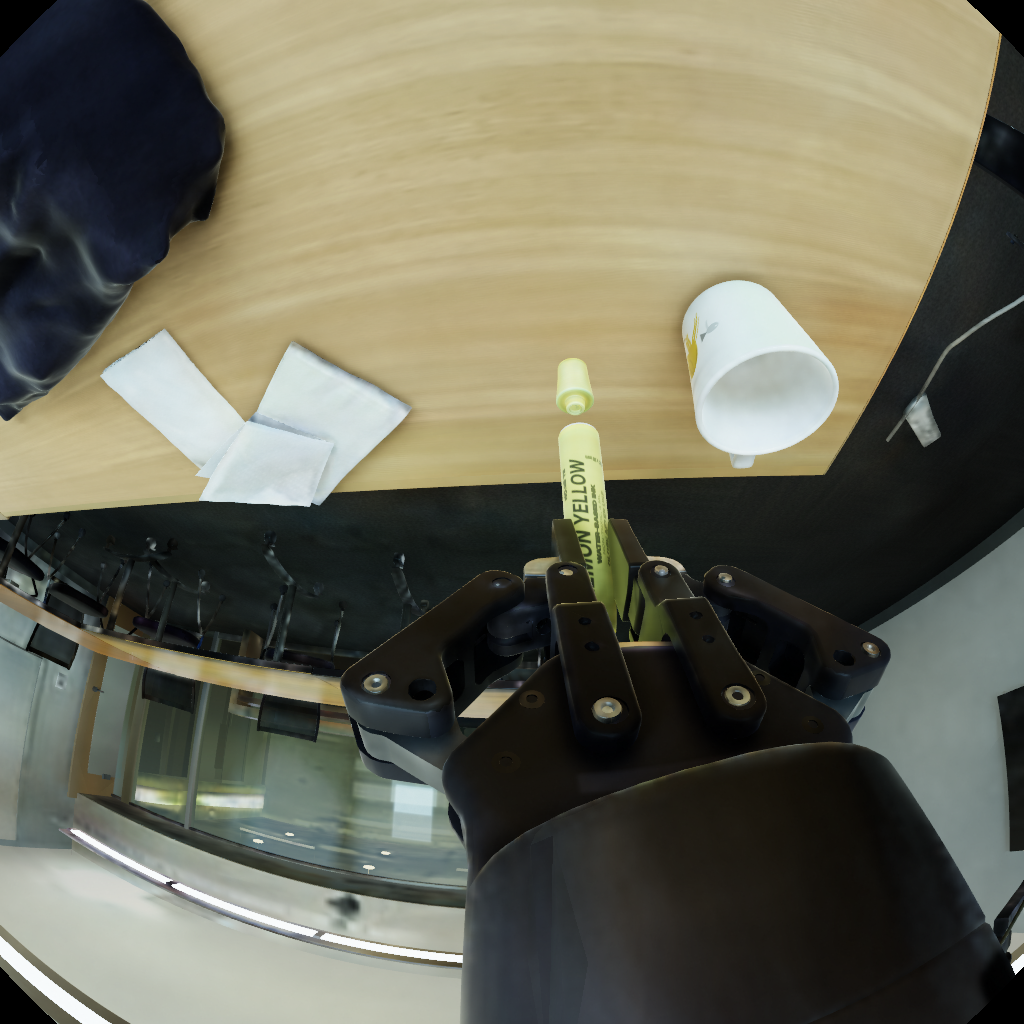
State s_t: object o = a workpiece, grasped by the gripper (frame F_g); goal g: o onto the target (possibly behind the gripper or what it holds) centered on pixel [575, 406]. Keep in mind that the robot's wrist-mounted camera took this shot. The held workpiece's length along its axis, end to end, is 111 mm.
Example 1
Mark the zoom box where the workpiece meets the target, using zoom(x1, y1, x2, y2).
zoom(520, 370, 660, 510)
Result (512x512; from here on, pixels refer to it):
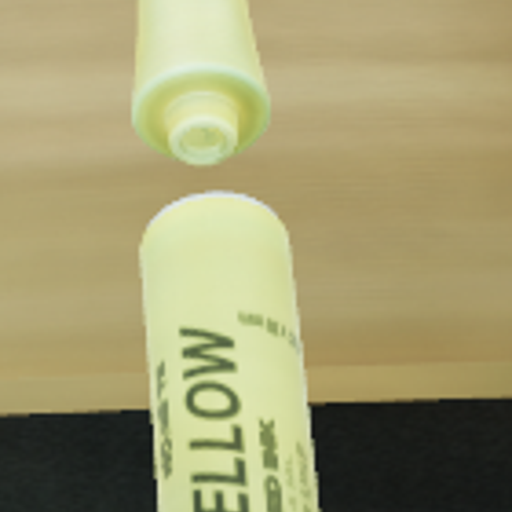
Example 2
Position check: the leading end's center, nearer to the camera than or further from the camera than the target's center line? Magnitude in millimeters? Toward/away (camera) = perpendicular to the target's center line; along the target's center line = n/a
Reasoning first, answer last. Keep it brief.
Leading end at [213, 239], target at [202, 134]
Gap along the axis ≈ 20.6 mm
Pushed straight on, it lands at [204, 121]
Its miss has a component of 13.1 px nearer to the camera
Scale that way ≈ 5.33 px/mm
Offset = 13.1 / 5.33 = 2.5 mm
So: Nearer, 2.5 mm
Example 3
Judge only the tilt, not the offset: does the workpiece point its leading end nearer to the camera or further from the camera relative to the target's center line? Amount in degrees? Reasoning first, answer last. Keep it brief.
Leading end at [213, 239]
30 mm back along its center line: [233, 436]
If it were straight, that would be at [227, 441]
The difference has a component of 3.8 px nearer to the camera
At about 5.01 px/mm, that's 3.8 / 5.01 = 0.8 mm
Its back end leans asin(0.8 / 30) = 2° that way, so its leading end points further from the camera
So: Further, 2°
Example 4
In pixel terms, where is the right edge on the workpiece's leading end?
[287, 233]
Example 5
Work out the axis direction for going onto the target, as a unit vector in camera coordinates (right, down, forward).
[0.03, -0.85, 0.52]
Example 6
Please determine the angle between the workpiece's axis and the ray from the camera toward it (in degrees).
48°
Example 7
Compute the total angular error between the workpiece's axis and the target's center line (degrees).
2°
